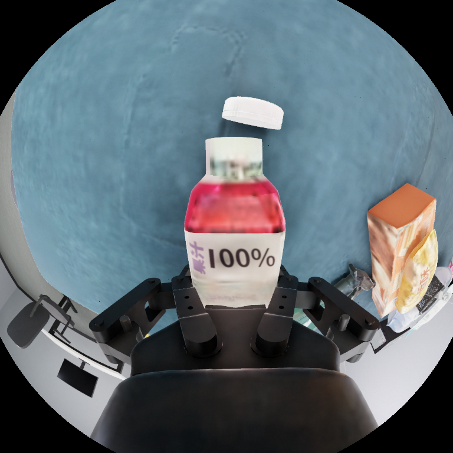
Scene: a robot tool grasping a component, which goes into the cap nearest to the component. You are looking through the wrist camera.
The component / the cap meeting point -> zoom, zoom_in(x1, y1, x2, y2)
zoom_in(110, 50, 340, 280)
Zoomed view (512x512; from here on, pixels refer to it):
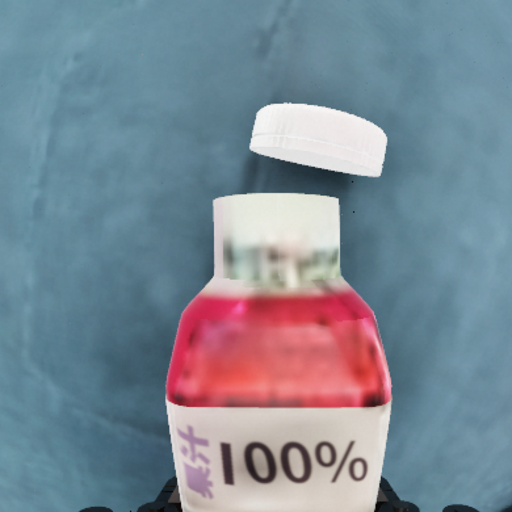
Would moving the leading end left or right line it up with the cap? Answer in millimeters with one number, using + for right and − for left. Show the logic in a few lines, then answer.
Leading end at [276, 197], cap at [315, 160]
Gap along the axis ≈ 13.9 mm
Pushed straight in, it lands at [285, 149]
Its miss has a component of 31.2 px left
Scale that way ≈ 3.6 px/mm
Offset = 31.2 / 3.6 = 8.7 mm
Answer: 8.7
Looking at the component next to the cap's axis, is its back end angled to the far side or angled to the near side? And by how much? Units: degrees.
near side, 4 degrees
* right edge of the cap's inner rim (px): [372, 174]
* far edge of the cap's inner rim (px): [312, 165]
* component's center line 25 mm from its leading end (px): [277, 287]
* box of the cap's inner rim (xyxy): [257, 147, 373, 174]
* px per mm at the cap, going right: 3.4
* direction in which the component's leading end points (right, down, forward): [-0.02, -0.91, -0.42]
